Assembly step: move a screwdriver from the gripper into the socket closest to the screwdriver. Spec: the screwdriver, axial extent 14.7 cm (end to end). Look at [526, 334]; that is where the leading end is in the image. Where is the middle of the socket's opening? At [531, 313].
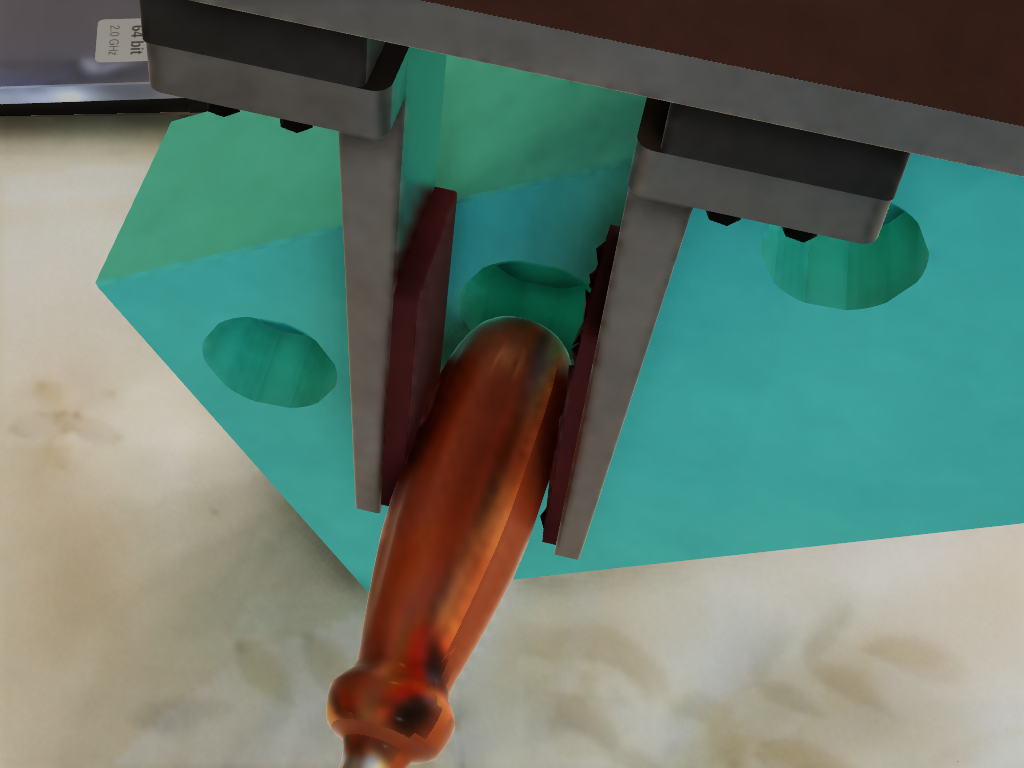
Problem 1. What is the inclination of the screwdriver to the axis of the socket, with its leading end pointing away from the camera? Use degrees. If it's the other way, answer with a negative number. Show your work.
If it were straight, the screwdriver would be seen about 49° from end-on
It's seen about 57° from end-on
Its rear end leans 57 - 49 = 8° away from the camera, so its leading end points toward the camera
Answer: -8
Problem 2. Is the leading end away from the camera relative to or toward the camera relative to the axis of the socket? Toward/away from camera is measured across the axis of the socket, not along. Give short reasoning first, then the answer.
Leading end at [526, 334], socket at [531, 313]
Gap along the axis ≈ 1.8 mm
Pushed straight in, it lands at [528, 325]
Its miss has a component of 12.6 px away from the camera
Scale that way ≈ 4.49 px/mm
Offset = 12.6 / 4.49 = 2.8 mm
Answer: away
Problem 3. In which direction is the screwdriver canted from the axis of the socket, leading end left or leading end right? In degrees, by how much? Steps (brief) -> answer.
Leading end at [526, 334]
50 mm back along its center line: [416, 638]
If it were straight, that would be at [460, 627]
The difference has a component of 41.1 px left
At about 7.78 px/mm, that's 41.1 / 7.78 = 5.3 mm
Its rear end leans asin(5.3 / 50) = 6° that way, so its leading end points right
Answer: right, 6°
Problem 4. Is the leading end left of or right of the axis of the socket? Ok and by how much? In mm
left, 0.1 mm
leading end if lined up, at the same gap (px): [529, 322]
